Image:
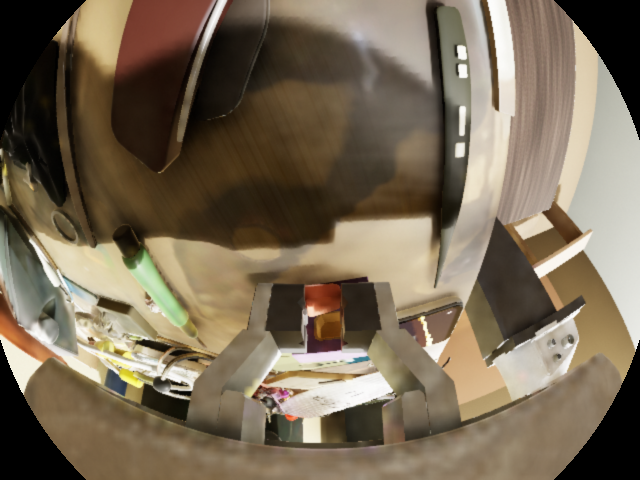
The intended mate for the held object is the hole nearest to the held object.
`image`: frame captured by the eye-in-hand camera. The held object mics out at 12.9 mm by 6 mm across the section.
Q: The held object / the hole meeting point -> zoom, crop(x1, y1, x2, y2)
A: crop(260, 260, 380, 380)
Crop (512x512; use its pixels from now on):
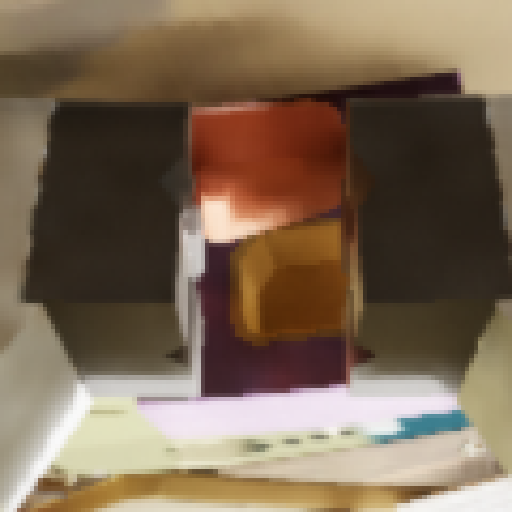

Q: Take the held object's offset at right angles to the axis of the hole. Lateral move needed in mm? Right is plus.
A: 3.0 mm

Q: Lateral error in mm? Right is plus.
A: -3.0 mm

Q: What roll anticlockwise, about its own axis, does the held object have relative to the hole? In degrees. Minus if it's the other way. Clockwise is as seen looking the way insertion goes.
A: 13

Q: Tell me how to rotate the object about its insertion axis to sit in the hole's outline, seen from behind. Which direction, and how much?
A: Clockwise, 13 degrees

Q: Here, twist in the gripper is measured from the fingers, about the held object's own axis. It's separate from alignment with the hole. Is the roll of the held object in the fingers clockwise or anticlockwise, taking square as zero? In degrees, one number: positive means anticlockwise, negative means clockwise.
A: 16

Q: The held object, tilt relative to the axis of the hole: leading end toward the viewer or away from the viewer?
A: Away

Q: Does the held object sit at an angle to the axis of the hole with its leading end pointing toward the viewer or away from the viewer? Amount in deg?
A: 5 degrees away
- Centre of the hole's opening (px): (333, 274)
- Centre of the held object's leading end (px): (270, 201)
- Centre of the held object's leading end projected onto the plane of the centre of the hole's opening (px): (303, 281)
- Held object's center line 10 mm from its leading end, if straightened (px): (245, 139)
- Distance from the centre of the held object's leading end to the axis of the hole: 3.0 mm
